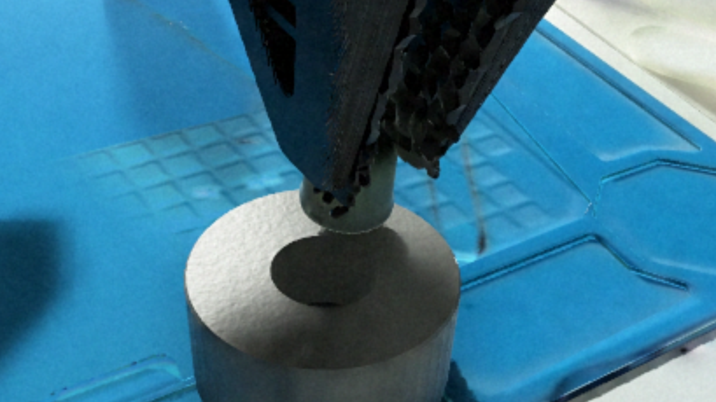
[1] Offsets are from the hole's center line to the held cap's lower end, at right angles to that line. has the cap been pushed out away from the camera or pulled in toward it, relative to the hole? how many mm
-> pushed out away from the camera, 11.3 mm

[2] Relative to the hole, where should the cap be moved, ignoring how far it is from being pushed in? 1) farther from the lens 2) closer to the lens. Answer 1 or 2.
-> 2

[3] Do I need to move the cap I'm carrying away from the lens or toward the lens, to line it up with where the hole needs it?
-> I need to move it toward the lens.

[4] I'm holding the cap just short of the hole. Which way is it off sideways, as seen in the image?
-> Right.

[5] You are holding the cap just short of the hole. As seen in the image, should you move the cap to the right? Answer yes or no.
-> No

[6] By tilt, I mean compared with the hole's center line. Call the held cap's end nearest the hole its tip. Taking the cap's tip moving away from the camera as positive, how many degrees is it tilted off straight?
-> 4°

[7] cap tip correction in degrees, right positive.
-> 3

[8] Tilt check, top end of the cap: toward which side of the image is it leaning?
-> Right
